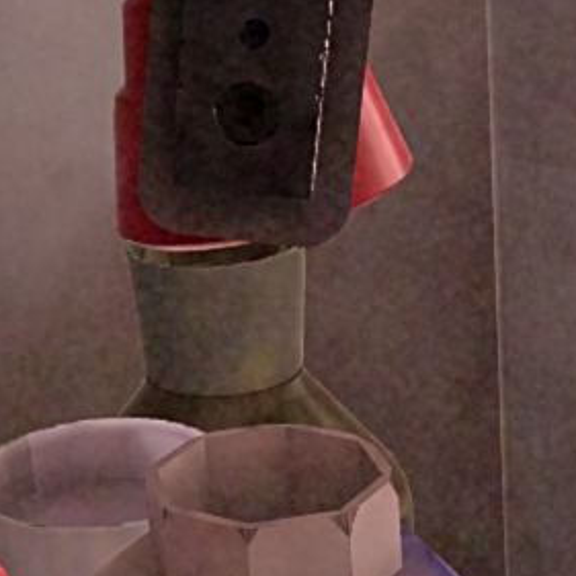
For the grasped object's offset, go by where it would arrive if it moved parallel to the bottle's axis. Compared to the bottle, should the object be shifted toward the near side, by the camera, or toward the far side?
Toward the near side, 13.4 mm.
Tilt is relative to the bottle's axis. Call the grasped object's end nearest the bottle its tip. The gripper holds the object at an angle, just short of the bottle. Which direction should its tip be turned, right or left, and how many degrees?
Left, 10 degrees
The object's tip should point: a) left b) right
a
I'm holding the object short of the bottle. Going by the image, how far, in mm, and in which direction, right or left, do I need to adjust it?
1.7 mm, left
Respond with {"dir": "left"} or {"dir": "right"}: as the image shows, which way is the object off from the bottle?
{"dir": "right"}
